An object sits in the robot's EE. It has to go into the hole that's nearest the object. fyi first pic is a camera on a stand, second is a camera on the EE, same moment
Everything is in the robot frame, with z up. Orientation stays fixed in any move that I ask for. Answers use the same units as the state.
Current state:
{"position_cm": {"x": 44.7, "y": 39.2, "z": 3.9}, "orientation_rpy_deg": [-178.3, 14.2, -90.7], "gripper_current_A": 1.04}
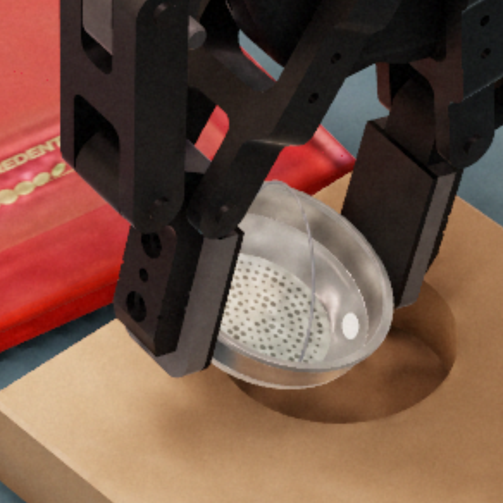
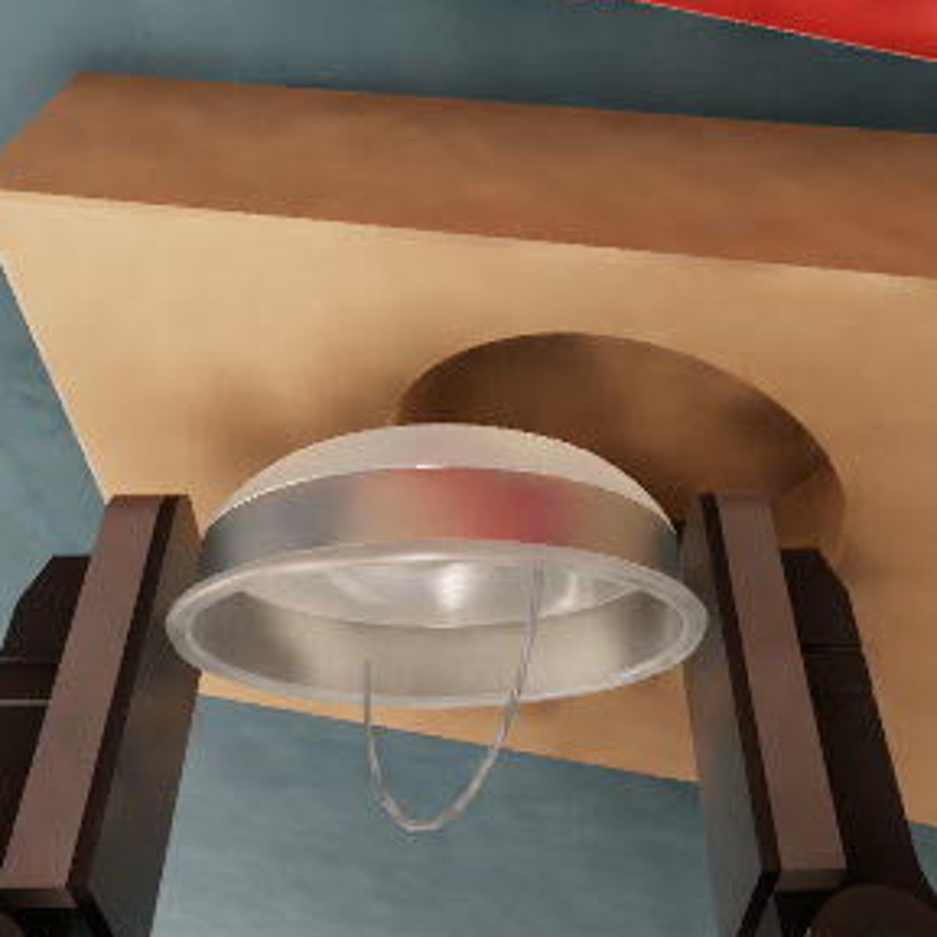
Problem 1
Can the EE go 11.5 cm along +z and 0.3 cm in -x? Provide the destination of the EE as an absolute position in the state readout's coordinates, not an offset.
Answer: {"x": 44.4, "y": 39.2, "z": 15.4}
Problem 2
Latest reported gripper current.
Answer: 1.04 A
